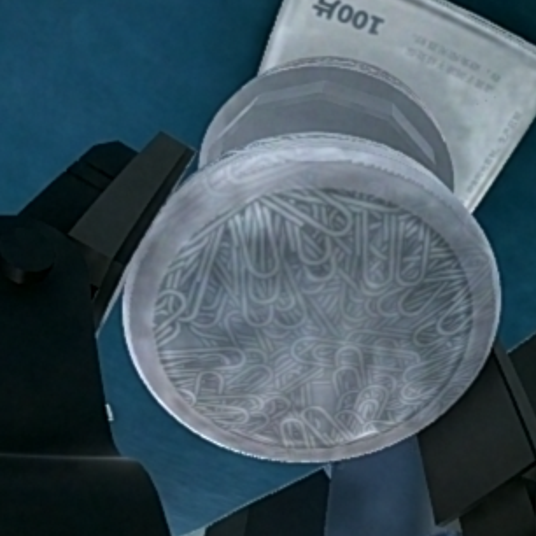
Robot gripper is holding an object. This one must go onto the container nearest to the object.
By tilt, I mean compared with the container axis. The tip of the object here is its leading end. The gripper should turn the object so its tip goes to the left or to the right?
So the tip goes to the right.
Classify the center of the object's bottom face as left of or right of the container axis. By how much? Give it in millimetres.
right, 2.9 mm
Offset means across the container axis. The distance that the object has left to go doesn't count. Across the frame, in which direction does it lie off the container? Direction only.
right
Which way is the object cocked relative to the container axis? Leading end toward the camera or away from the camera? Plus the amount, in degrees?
away, 13 degrees
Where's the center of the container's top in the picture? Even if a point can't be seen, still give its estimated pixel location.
(318, 210)
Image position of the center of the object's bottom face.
(312, 309)
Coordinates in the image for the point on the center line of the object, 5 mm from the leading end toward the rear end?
(314, 326)
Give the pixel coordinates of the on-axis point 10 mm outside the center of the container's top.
(312, 237)
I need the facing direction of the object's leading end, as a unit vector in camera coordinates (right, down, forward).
[-0.11, -0.50, 0.86]
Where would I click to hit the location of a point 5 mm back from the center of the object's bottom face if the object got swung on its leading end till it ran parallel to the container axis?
(308, 330)
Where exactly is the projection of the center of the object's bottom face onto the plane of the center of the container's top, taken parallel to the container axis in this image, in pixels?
(331, 211)
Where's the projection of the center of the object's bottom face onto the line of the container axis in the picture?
(295, 308)
